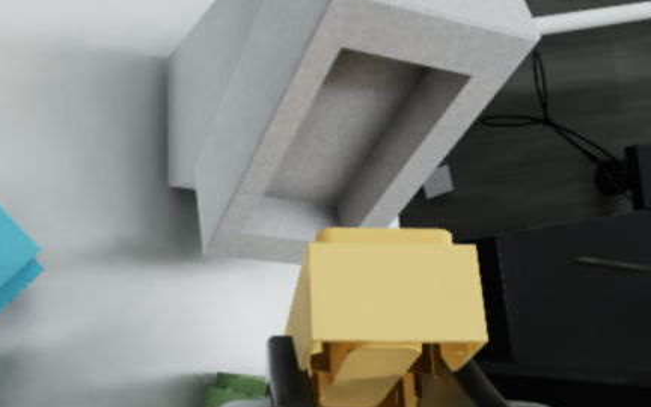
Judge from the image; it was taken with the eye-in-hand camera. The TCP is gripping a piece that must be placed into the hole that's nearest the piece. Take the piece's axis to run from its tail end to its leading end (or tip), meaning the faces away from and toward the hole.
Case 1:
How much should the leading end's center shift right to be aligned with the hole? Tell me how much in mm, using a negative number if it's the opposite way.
3.0
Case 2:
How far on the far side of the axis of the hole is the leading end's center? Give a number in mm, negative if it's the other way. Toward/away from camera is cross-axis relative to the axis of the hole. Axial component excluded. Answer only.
2.2
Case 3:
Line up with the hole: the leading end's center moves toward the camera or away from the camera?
Toward
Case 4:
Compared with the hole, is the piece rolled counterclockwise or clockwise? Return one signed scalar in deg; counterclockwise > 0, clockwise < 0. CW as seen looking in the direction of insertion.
17
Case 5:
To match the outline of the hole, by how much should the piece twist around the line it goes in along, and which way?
Clockwise, 17°.
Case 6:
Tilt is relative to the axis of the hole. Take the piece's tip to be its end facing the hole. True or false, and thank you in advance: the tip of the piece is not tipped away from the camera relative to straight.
True
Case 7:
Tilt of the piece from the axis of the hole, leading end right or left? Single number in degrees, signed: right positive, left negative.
8
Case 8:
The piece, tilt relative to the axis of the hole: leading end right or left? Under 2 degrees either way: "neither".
Right
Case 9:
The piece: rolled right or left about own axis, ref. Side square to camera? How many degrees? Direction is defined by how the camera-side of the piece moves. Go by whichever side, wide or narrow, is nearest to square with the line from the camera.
Right, 12 degrees
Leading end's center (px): (359, 288)
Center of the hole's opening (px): (343, 163)
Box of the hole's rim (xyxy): [240, 46, 472, 245]
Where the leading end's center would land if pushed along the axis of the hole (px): (333, 171)
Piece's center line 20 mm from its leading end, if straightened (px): (376, 367)
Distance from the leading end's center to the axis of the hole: 3.7 mm
